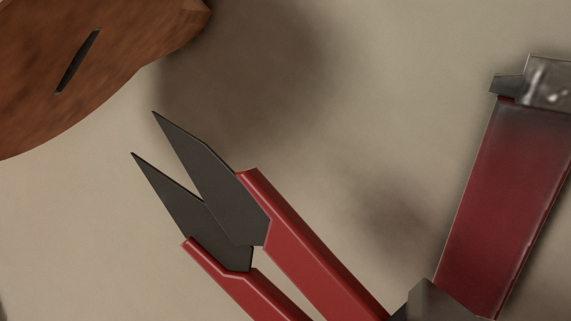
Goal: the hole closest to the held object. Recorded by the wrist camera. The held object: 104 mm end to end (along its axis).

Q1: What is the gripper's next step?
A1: Swing the held object's tail end 14 deg to the far side, pivoting on its leading end. Shift the held object 6.3 mm to the far side. Then guide it straight in.
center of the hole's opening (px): (75, 63)
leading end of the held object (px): (141, 132)
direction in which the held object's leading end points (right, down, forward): [-0.69, -0.71, 0.16]
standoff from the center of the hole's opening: 22.1 mm
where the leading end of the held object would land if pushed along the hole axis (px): (68, 53)
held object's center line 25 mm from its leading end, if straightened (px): (222, 218)
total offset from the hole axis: 6.3 mm
